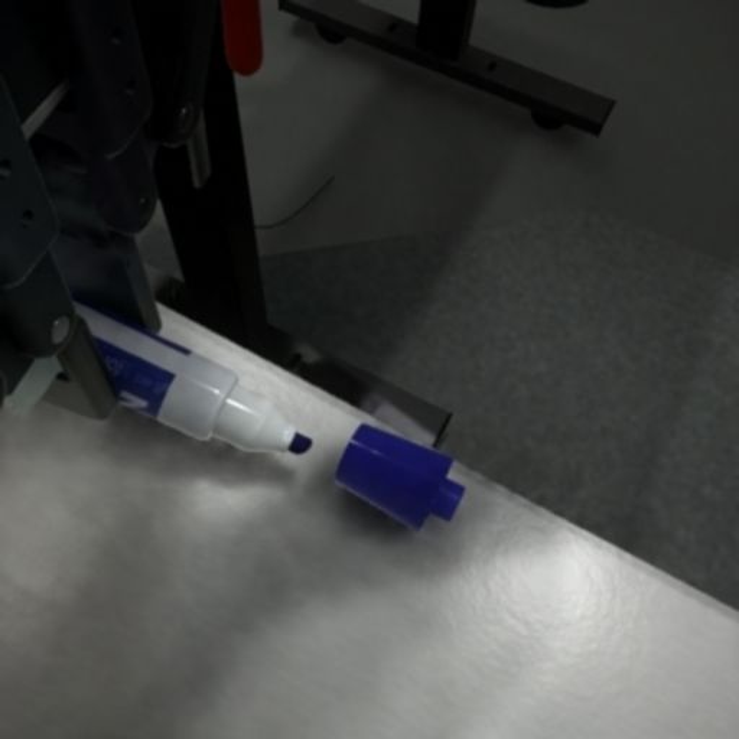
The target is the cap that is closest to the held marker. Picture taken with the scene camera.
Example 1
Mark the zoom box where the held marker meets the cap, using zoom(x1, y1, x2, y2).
zoom(210, 350, 420, 560)
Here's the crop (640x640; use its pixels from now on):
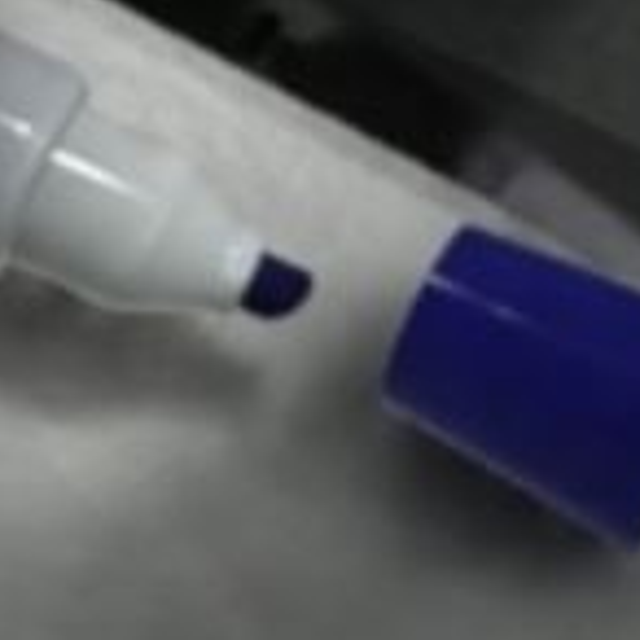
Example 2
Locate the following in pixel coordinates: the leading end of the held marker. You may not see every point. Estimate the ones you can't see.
(307, 297)
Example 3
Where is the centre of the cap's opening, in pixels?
(424, 312)
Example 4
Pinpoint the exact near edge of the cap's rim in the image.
(413, 305)
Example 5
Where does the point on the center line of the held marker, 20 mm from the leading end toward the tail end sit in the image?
(68, 183)
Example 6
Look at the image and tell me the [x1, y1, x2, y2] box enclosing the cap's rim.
[384, 234, 463, 390]
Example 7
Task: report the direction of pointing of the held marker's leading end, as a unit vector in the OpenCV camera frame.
[0.89, 0.44, 0.10]
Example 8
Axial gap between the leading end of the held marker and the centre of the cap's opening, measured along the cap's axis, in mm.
7.8 mm
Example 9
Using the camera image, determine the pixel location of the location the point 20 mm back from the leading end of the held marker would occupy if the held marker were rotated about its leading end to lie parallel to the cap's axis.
(81, 185)
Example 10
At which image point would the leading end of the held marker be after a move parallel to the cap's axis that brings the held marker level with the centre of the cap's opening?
(398, 342)
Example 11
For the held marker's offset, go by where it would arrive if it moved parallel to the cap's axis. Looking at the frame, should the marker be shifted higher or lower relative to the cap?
Higher
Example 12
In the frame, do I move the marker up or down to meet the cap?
up
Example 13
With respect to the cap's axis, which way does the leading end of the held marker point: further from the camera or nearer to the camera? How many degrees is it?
Further, 16 deg
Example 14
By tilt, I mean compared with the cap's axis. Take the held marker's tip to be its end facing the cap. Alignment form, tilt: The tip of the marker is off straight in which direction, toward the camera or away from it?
The tip is off straight by 16° away from the camera.
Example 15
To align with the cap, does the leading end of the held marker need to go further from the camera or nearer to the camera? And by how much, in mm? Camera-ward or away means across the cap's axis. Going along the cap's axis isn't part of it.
Hard to tell from this view: probably between 4.0 mm further and 14.0 mm further. I'd look again from closer, or from another side.
